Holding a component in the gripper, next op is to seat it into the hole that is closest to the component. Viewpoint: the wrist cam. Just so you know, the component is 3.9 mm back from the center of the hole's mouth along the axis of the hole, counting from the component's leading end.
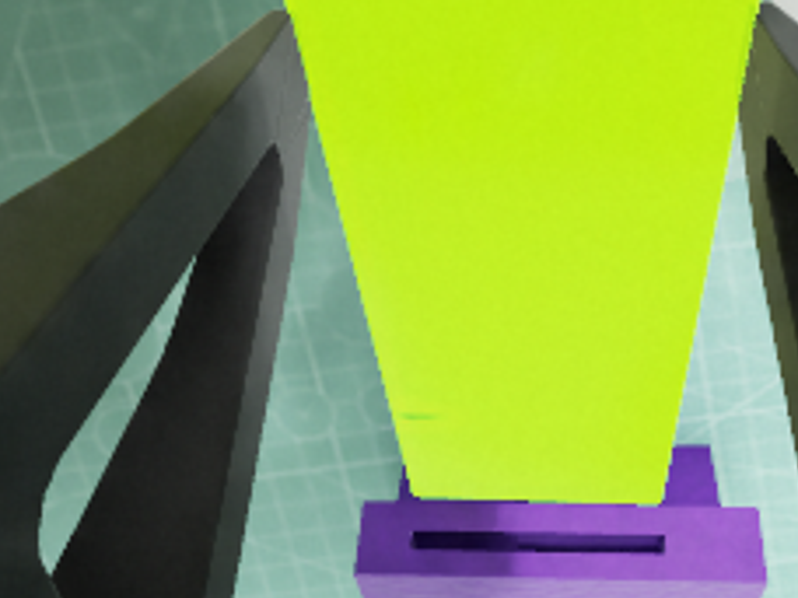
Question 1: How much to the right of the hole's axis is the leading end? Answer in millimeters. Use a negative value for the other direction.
0.0

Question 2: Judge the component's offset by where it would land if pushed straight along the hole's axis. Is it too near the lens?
No

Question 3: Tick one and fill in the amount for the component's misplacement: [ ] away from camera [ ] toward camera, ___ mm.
Away from camera, 7.4 mm

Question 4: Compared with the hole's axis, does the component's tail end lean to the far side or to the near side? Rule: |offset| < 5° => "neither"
neither

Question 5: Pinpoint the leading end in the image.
[536, 493]

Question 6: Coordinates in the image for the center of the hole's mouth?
[538, 542]

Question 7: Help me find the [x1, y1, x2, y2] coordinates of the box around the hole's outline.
[410, 530, 666, 554]

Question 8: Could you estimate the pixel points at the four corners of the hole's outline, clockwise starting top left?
[412, 530], [664, 534], [666, 554], [410, 549]

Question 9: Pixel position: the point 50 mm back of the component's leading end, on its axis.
[533, 390]

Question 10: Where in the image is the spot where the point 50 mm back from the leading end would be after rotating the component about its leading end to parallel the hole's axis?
[534, 386]

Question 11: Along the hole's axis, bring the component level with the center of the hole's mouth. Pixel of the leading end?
[537, 500]

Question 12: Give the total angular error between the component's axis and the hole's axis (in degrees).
1°
